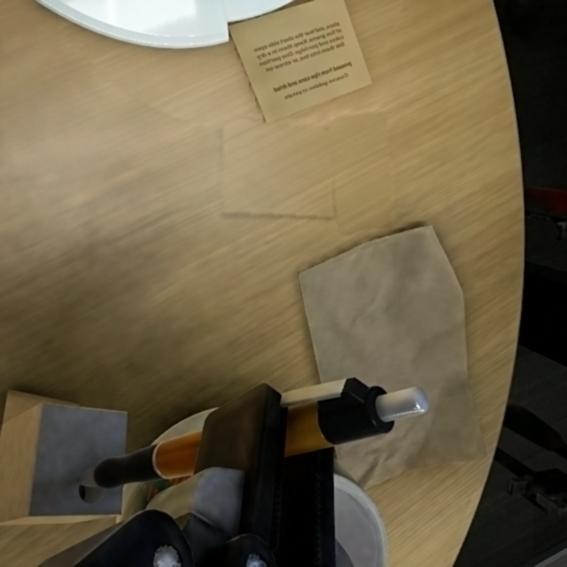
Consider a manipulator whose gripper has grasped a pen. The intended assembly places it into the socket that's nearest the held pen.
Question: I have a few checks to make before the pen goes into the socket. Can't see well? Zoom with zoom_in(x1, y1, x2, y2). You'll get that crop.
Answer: zoom_in(40, 450, 140, 550)
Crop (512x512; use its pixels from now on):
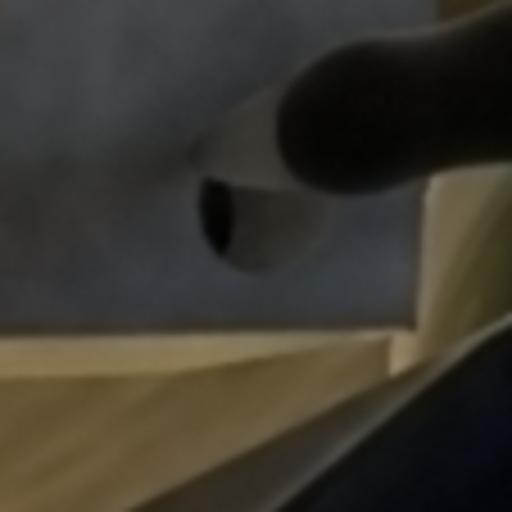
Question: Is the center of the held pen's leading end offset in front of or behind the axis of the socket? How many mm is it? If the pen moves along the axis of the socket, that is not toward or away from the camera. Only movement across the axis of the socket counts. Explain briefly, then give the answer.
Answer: Leading end at (201, 155), socket at (271, 196)
Gap along the axis ≈ 0.7 mm
Pushed straight in, it lands at (197, 156)
Its miss has a component of 67.6 px toward the viewer
Scale that way ≈ 14.01 px/mm
Offset = 67.6 / 14.01 = 4.8 mm
=> 4.8 mm in front
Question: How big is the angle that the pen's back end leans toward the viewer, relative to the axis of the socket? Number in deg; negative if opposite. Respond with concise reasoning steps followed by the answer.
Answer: Leading end at (201, 155)
30 mm back along its center line: (442, 98)
If it were straight, that would be at (405, 97)
The difference has a component of 37.3 px away from the viewer
At about 14.79 px/mm, that's 37.3 / 14.79 = 2.5 mm
Its back end leans asin(2.5 / 30) = 5° that way, so its leading end points toward the viewer
=> -5
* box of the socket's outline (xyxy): [199, 119, 340, 275]
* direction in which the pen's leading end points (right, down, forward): [-0.74, 0.34, 0.59]
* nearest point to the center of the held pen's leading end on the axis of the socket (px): (275, 195)
